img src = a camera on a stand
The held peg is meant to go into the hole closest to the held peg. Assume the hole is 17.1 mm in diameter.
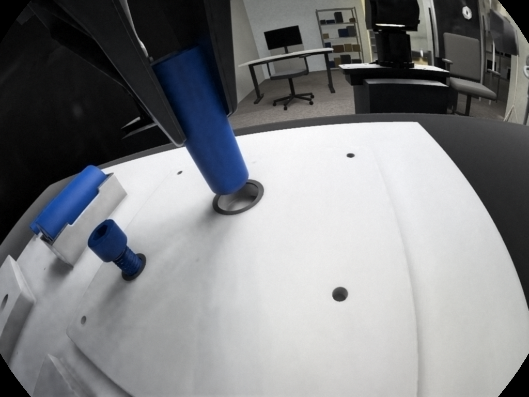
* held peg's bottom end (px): [229, 179]
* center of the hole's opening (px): [237, 195]
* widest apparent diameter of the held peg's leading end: 41 px
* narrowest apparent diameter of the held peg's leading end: 27 px
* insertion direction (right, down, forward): [0.24, 0.75, 0.62]
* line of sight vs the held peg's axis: 48.7°
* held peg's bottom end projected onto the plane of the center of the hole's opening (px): [234, 193]

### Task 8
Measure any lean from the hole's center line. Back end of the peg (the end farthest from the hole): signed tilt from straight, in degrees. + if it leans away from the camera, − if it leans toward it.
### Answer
-11.3°

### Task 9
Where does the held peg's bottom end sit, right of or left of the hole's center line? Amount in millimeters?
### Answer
left, 1 mm

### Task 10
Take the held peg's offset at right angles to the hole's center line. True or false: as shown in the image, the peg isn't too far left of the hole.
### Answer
False

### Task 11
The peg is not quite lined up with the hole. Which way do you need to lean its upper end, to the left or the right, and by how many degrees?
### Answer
To the right, 3.0°

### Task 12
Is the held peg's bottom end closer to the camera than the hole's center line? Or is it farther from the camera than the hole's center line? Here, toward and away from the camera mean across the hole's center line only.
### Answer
farther

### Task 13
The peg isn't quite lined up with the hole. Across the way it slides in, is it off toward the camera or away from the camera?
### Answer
away
